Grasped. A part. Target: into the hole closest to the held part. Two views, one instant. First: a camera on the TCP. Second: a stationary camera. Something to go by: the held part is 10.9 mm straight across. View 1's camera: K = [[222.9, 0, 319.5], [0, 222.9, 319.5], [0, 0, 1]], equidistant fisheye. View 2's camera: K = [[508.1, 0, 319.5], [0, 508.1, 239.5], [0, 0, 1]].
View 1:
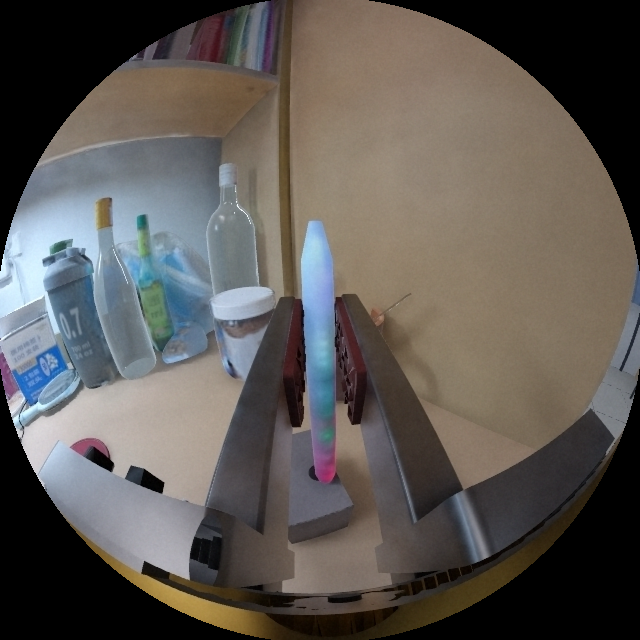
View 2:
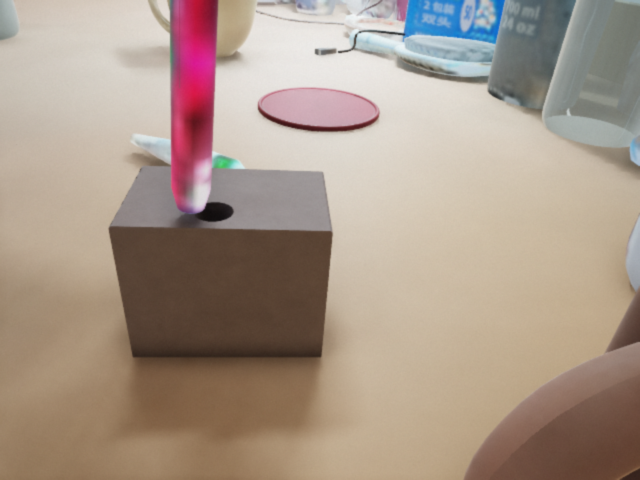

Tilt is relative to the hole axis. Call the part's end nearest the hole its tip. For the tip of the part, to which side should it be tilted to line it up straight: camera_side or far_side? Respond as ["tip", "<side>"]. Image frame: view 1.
["tip", "far_side"]
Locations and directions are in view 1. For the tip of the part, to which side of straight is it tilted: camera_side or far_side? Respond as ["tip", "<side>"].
["tip", "camera_side"]
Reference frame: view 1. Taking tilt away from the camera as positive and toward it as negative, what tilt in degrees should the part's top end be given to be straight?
-5.1°
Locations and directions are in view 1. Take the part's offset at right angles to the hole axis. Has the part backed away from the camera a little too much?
No
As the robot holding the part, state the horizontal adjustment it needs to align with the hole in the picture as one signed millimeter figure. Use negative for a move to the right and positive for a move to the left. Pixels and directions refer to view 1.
+4 mm
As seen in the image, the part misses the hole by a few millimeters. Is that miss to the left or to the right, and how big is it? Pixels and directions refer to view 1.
To the right, 4 mm
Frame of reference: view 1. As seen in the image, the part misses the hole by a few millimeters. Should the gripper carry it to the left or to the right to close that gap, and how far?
To the left, 4 mm
